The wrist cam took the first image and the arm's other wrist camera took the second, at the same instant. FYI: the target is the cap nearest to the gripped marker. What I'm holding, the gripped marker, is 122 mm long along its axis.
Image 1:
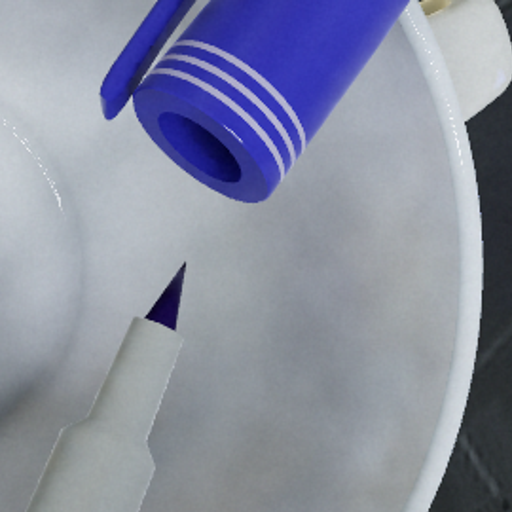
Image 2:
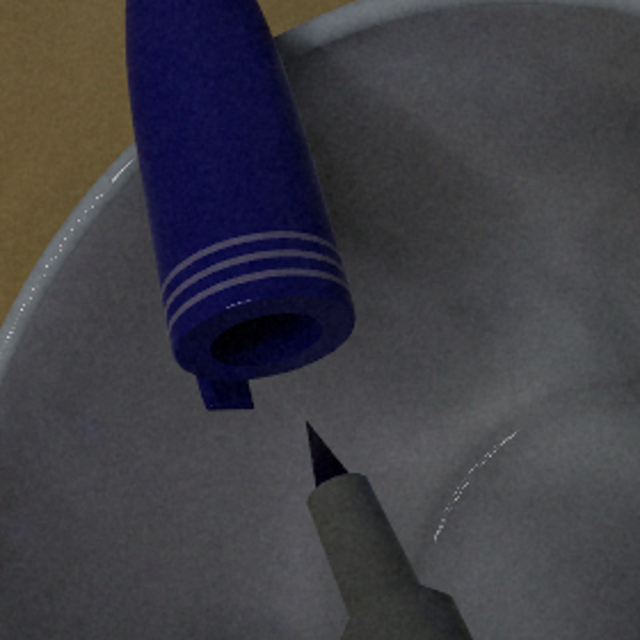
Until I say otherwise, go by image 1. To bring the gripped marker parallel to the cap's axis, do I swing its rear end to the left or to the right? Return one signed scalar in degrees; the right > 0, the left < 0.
-14

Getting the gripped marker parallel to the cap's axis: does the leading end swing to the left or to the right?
Right

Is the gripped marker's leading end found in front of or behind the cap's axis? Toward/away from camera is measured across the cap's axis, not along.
In front

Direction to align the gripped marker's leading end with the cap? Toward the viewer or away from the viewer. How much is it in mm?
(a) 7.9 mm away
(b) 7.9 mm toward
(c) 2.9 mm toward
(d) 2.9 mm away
d
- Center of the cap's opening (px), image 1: (199, 148)
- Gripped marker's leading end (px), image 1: (187, 258)
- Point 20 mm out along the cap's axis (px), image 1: (86, 293)
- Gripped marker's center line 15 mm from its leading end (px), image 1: (131, 392)
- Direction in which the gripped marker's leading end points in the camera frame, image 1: [0.37, -0.91, 0.20]
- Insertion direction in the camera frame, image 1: [0.59, -0.78, 0.21]
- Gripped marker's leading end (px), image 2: (305, 419)
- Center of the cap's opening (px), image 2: (266, 340)
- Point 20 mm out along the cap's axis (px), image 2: (312, 536)
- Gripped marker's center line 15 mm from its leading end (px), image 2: (368, 562)
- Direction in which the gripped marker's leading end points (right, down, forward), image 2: [-0.36, -0.76, 0.53]
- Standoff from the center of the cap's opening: 11.3 mm
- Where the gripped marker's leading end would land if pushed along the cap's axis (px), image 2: (278, 307)
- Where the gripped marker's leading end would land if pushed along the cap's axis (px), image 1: (250, 175)

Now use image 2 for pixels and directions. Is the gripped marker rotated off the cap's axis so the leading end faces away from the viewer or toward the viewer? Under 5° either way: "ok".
Away

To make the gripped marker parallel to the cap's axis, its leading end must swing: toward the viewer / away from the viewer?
Toward
